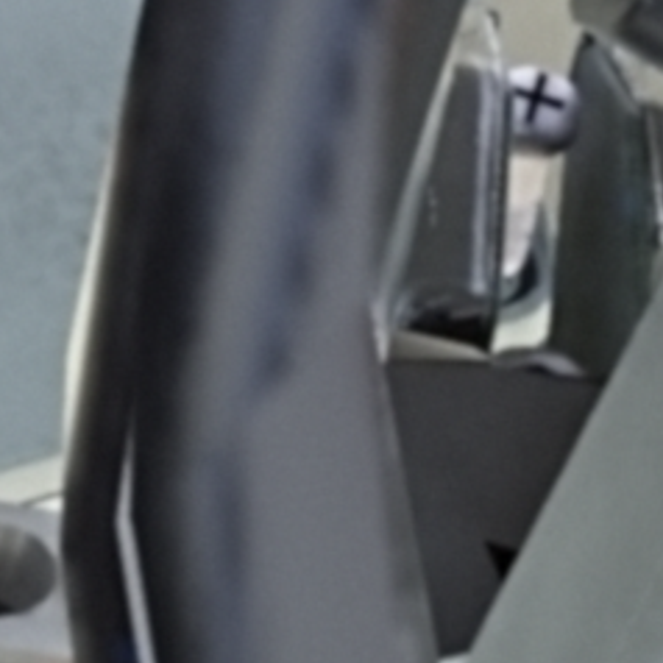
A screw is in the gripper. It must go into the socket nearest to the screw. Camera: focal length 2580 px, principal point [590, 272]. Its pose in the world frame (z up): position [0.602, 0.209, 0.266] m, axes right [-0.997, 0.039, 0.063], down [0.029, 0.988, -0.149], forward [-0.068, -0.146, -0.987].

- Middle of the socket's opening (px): [494, 257]
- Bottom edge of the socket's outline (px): [494, 308]
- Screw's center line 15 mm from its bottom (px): [520, 161]
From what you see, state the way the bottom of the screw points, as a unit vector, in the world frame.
[0.10, 0.34, -0.94]
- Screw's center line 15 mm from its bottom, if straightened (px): [502, 226]
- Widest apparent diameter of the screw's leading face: 54 px
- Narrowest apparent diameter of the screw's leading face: 46 px
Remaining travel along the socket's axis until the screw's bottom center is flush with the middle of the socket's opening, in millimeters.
Can't tell exactly when looking along the axis: probably 0 to 21 mm. A side view would settle it.
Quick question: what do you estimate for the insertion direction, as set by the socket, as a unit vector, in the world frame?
[0.00, 0.00, -1.00]
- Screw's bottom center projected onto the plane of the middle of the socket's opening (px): [495, 263]
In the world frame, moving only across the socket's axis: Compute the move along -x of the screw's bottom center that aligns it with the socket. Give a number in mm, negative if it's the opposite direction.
-0.1
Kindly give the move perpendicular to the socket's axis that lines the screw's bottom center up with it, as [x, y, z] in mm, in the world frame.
[0.1, -0.4, 0.0]
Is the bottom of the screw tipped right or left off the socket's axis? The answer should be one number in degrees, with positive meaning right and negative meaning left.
-5
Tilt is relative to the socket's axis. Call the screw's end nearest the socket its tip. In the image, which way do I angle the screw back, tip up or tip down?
Tip up
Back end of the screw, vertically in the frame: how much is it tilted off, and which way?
20°, up
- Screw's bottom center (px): [496, 258]
